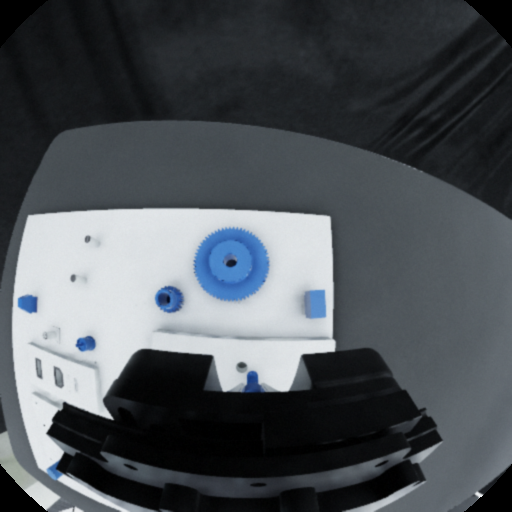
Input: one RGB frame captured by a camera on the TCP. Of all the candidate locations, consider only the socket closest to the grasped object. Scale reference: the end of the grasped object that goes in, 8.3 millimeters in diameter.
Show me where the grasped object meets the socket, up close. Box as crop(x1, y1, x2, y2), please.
crop(190, 320, 290, 420)
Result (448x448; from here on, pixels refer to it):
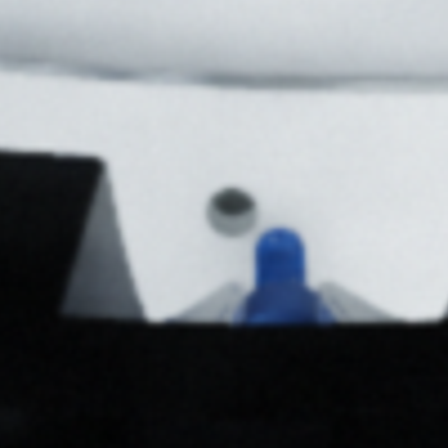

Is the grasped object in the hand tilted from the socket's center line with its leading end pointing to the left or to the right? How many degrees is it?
0 degrees

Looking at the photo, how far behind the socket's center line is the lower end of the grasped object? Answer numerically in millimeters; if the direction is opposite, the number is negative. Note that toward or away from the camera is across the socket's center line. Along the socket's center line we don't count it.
5

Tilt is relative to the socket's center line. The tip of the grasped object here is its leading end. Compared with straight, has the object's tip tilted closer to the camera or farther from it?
Closer to the camera.

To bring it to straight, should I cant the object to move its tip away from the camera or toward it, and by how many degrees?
Tip away from the camera, 15°
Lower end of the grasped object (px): (279, 245)
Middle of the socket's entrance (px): (231, 212)
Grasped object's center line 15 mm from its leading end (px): (281, 293)
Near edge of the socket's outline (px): (231, 188)
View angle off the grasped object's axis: 32 degrees
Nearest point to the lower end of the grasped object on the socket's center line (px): (231, 215)
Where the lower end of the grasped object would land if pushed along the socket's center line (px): (279, 242)
